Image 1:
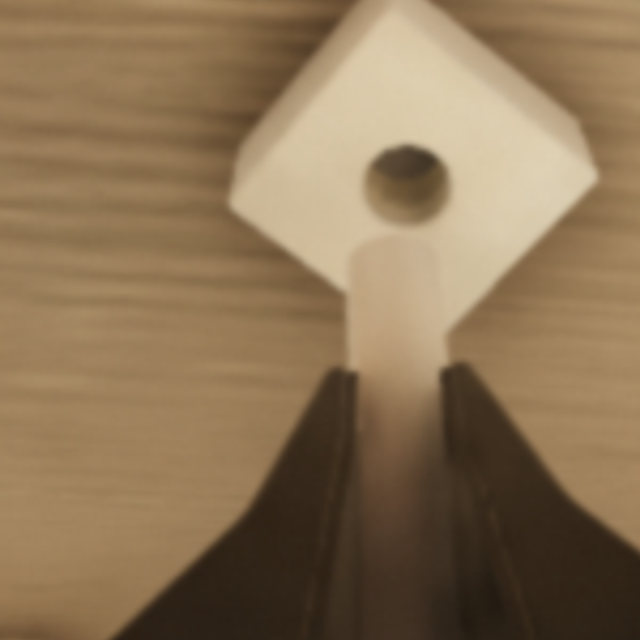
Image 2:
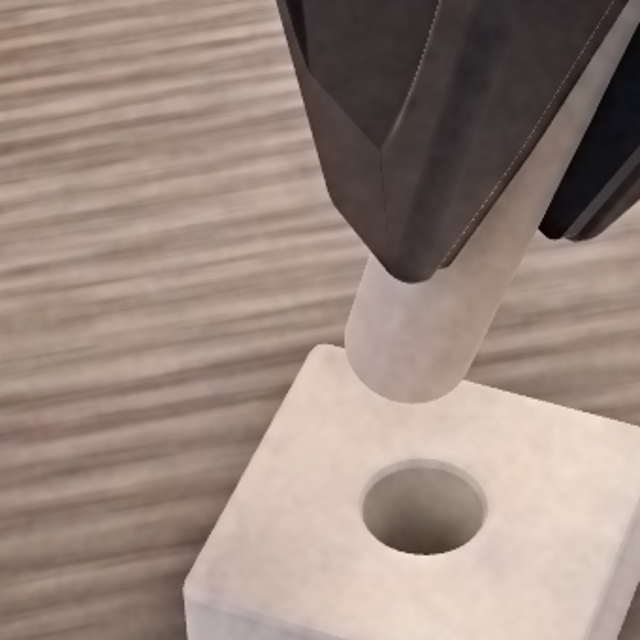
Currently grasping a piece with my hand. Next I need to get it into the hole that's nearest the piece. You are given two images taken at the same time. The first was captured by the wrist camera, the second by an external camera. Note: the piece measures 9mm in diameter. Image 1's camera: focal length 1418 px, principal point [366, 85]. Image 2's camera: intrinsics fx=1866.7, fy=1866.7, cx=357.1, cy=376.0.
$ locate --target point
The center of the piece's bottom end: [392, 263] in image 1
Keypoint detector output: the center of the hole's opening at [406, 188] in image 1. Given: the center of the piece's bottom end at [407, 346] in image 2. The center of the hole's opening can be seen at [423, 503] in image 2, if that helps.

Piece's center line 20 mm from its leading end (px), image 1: [402, 440]
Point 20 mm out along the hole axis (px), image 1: [412, 274]
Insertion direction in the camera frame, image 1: [0.00, -0.34, 0.94]
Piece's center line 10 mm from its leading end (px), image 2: [434, 281]
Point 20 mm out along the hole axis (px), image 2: [431, 308]
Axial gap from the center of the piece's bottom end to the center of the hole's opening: 17.2 mm
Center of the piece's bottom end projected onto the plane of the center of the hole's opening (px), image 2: [402, 511]
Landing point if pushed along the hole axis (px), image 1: [390, 191]
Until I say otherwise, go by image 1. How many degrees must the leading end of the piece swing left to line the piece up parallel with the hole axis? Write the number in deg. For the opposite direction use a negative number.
0
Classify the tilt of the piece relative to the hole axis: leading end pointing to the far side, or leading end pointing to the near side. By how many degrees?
23° to the near side
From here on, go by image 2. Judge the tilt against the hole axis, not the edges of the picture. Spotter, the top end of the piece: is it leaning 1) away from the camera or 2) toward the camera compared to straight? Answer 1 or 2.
2
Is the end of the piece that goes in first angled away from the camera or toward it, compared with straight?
away
